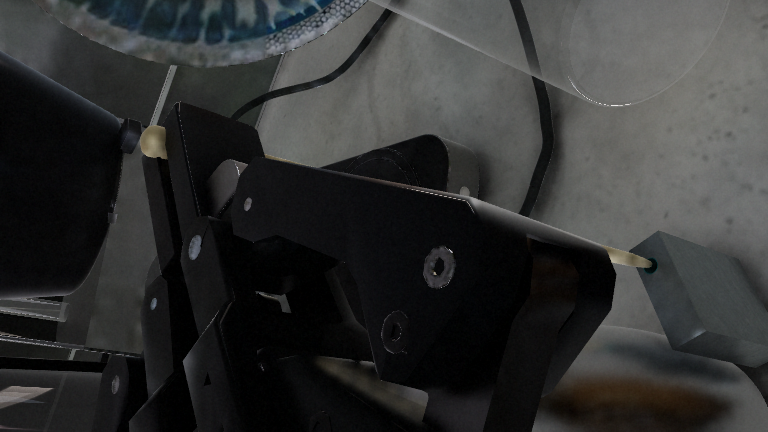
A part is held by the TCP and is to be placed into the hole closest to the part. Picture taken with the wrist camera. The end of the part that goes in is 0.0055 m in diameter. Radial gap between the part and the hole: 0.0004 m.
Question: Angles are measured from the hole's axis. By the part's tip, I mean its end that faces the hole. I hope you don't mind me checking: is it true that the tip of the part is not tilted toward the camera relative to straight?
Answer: Yes

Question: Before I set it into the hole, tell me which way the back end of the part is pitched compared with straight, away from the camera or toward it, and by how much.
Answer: Toward the camera by 8°

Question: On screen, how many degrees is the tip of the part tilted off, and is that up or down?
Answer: 2°, up

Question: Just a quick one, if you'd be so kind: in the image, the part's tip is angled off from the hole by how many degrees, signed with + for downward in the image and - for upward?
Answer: -2°
